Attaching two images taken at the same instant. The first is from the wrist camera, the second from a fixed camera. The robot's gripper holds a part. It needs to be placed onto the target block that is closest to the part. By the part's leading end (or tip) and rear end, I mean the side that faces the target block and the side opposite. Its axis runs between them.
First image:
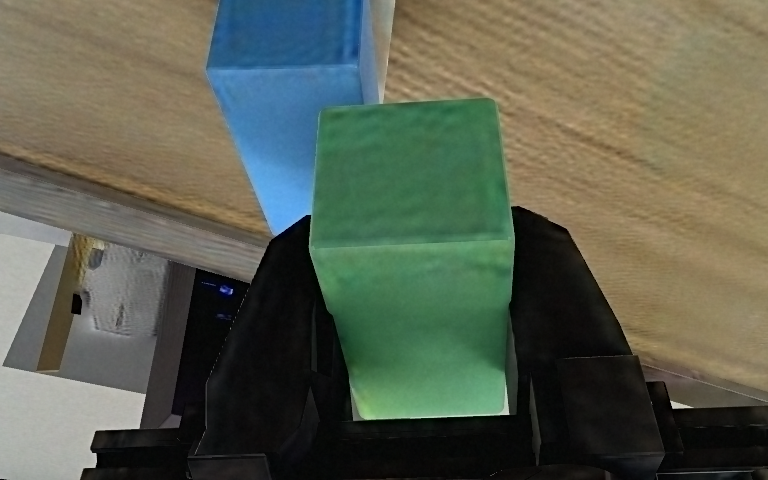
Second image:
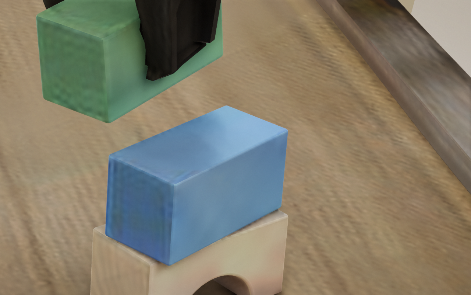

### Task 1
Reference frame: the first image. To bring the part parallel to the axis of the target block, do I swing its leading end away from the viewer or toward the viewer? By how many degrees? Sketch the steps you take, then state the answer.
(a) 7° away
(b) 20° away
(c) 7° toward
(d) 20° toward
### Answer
Leading end at (417, 210)
20 mm back along its center line: (420, 298)
If it were straight, that would be at (417, 304)
The difference has a component of 5.9 px toward the viewer
At about 2.54 px/mm, that's 5.9 / 2.54 = 2.3 mm
Its rear end leans asin(2.3 / 20) = 7° that way, so its leading end points away from the viewer
So: c
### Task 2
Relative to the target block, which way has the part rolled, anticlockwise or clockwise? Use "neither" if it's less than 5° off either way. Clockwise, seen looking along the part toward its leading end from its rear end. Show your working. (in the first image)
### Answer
Across its leading end, its midline runs from (342, 215) to (494, 206)
Matched to the target block, that would run from (342, 214) to (494, 206)
So it's rolled about 1° anticlockwise
So: neither
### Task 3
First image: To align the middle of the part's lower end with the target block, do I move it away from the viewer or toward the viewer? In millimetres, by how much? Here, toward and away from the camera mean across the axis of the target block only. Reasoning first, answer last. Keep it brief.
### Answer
The first image: leading end at (417, 210), target block at (307, 164)
The second image: leading end at (134, 78), target block at (200, 141)
Let g be the gap along the axis, d the offset away from the first image's camera, and s the offset to the right in the first image
s ≈ 22.7 mm
In the first image it looks 6.4 mm out along the axis: 0.81 g + 0.58 d - 0.05 s = 6.4
In the second image it looks -22.4 mm across the axis (right is positive): 0.72 d - 0.69 s = -22.4
Solving: g = 16.0 mm, d = -9.4 mm
So: away, 9.4 mm
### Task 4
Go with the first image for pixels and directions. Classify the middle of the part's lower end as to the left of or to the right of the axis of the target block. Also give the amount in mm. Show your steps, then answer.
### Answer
Leading end at (417, 210), target block at (307, 164)
Gap along the axis ≈ 16.1 mm
Pushed straight on, it lands at (418, 144)
Its miss has a component of 109.6 px to the right
Scale that way ≈ 4.83 px/mm
Offset = 109.6 / 4.83 = 22.7 mm
So: right, 22.7 mm
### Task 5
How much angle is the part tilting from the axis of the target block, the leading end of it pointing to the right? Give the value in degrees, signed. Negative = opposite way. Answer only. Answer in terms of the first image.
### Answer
-1
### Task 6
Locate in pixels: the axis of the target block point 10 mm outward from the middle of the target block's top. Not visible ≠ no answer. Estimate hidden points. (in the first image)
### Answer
(303, 204)
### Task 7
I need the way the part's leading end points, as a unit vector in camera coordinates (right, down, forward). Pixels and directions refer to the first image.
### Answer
[0.00, -0.79, 0.61]
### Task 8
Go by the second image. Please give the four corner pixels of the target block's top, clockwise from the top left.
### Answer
(105, 154), (223, 102), (290, 129), (174, 184)
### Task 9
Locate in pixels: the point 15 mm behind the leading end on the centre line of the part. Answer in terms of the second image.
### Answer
(132, 36)
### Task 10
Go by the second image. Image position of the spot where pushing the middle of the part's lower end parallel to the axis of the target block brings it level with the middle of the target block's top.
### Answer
(132, 123)
